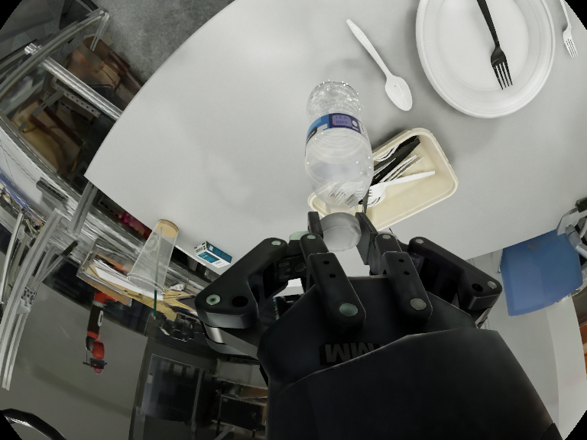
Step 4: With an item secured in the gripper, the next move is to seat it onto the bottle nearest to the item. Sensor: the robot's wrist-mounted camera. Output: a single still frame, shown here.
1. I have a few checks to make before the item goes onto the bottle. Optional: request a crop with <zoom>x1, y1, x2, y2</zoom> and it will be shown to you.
<zoom>270, 170, 370, 270</zoom>
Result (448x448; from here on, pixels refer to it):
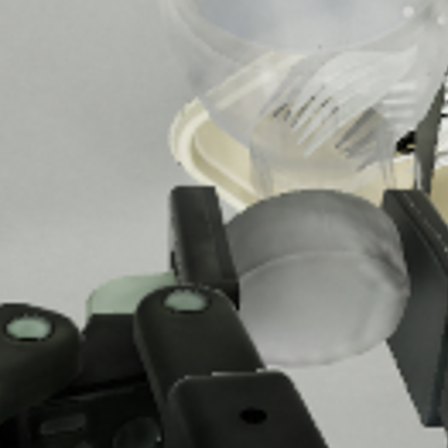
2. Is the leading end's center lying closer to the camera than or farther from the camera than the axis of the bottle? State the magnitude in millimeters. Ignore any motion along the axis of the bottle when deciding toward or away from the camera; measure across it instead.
2.9 mm closer
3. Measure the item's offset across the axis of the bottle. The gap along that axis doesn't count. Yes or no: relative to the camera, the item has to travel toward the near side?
No
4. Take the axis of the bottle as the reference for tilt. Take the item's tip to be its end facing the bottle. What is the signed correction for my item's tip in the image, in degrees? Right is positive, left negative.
5.7°
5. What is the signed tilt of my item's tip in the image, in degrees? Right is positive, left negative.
-5.7°
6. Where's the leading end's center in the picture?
(303, 251)
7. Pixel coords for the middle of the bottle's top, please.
(324, 188)
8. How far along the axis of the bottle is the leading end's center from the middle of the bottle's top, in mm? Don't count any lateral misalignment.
14.6 mm
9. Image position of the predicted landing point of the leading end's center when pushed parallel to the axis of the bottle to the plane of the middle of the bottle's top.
(301, 178)
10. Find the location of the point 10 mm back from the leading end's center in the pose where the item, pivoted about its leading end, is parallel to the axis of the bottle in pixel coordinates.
(305, 306)
